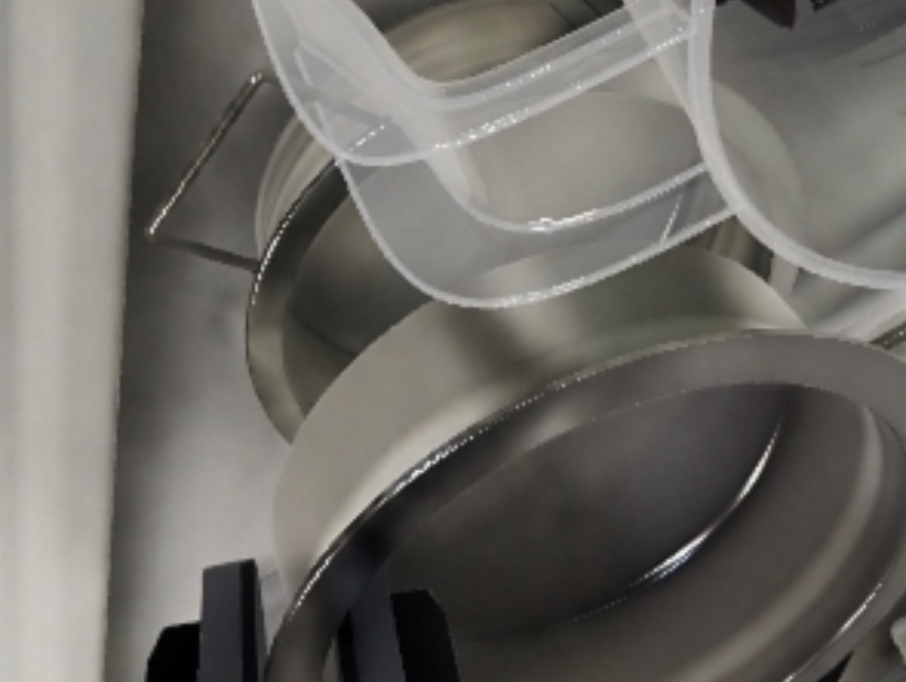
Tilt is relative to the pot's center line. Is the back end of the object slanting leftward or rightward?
It slants rightward.

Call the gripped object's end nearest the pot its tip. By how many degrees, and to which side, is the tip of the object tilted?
5° to the left

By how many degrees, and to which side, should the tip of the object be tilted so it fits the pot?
5° to the right

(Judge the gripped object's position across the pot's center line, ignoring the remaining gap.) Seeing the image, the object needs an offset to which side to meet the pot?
The right
